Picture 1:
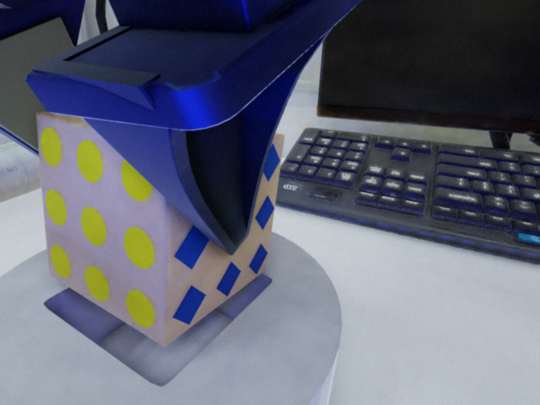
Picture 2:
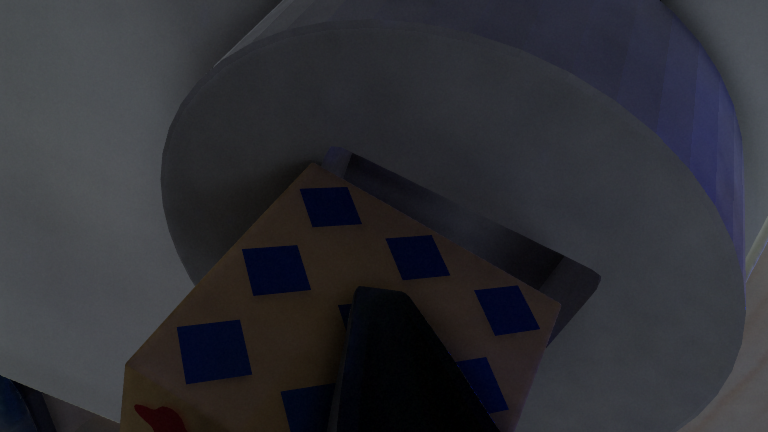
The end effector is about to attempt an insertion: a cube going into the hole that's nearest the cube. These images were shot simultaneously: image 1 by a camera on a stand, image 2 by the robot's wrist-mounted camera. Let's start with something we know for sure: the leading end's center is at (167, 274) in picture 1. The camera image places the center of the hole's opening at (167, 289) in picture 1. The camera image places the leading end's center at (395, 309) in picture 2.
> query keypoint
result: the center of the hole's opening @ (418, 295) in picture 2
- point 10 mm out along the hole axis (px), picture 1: (165, 267)
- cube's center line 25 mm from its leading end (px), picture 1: (168, 214)
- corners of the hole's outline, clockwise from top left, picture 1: (39, 303), (170, 235), (276, 278), (161, 391)
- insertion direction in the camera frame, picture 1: [-0.06, 0.92, 0.40]
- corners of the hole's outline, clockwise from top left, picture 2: (326, 139), (608, 276), (488, 415), (275, 309)
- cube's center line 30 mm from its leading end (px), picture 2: (331, 412)
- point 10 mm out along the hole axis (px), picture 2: (403, 328)
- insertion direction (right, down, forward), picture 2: [0.34, -0.63, 0.70]
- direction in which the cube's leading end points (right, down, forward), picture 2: [0.42, -0.57, 0.70]
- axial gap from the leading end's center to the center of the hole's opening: 4.1 mm
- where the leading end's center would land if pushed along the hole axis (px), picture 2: (401, 296)
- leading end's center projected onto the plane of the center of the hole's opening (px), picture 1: (167, 282)
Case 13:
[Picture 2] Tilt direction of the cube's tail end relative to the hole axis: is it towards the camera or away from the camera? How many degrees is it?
towards, 1.5 degrees
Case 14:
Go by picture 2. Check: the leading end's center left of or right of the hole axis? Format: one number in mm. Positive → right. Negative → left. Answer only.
-3.3
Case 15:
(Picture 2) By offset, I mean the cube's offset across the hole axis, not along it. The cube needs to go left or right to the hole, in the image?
Right
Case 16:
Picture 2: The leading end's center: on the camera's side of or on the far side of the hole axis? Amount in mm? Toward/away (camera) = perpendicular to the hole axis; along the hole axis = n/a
far side, 2.9 mm
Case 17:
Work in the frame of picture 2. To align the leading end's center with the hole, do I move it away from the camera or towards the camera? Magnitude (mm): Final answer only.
towards, 2.9 mm
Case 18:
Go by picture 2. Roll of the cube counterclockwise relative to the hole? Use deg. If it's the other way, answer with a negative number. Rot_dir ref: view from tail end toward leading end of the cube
+0.6
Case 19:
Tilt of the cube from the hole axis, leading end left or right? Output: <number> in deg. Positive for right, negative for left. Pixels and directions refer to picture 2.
+5.6
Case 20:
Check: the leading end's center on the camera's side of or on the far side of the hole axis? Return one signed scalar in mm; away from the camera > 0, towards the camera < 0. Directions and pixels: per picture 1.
+4.3
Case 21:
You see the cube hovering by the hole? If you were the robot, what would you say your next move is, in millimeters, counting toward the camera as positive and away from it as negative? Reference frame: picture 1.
+4.3 mm
